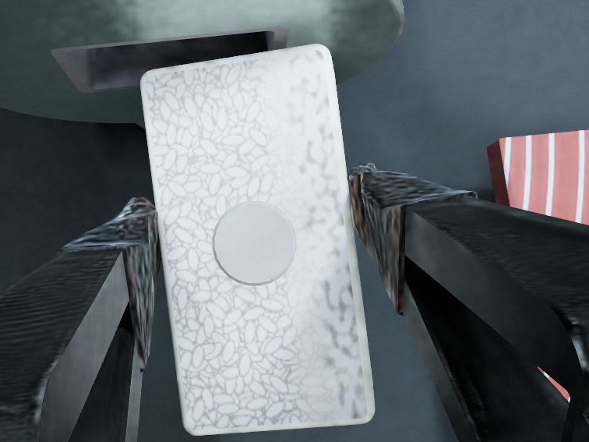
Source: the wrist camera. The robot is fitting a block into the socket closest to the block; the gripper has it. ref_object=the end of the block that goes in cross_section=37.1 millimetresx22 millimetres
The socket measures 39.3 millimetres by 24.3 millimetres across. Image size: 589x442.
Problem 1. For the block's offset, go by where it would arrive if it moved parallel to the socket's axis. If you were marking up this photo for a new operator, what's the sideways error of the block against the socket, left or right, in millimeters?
Right, 13 mm

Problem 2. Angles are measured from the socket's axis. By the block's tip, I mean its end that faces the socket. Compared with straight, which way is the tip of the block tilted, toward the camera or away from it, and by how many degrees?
Toward the camera, 8°
